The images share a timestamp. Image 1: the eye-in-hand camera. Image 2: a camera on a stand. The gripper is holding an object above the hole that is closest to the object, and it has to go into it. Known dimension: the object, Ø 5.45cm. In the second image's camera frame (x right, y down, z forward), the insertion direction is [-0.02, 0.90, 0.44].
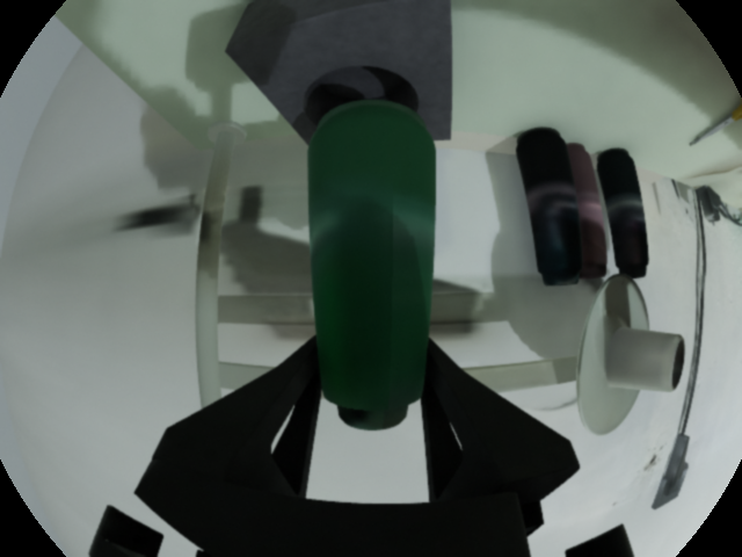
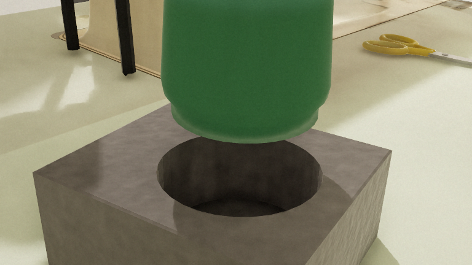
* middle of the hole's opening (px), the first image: (360, 106)
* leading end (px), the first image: (371, 134)
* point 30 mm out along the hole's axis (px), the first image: (360, 157)
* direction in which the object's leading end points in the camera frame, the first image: [0.00, -1.00, 0.09]
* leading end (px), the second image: (244, 109)
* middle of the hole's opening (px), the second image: (239, 168)
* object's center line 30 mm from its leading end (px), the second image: (247, 20)
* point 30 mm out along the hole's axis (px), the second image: (242, 86)
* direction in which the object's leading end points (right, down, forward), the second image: [-0.03, 0.89, 0.45]
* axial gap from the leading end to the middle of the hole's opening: 19.5 mm
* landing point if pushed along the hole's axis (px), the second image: (243, 160)
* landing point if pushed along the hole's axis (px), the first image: (371, 102)

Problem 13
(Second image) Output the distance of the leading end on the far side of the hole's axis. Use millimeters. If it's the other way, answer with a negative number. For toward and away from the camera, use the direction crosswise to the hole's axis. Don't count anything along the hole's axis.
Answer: 6.0

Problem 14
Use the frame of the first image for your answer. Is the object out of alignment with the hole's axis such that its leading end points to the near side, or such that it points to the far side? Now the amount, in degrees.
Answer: near side, 1°
